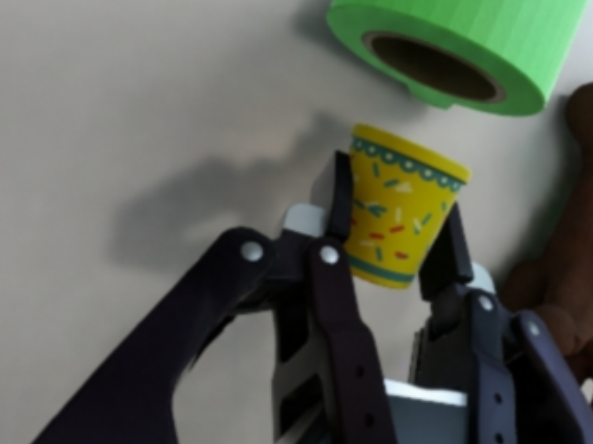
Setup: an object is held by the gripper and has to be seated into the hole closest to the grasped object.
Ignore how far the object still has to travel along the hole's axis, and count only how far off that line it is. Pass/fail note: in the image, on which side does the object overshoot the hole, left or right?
Right

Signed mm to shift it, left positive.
4.5 mm

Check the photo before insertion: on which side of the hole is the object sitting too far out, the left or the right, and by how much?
The right, 4.5 mm
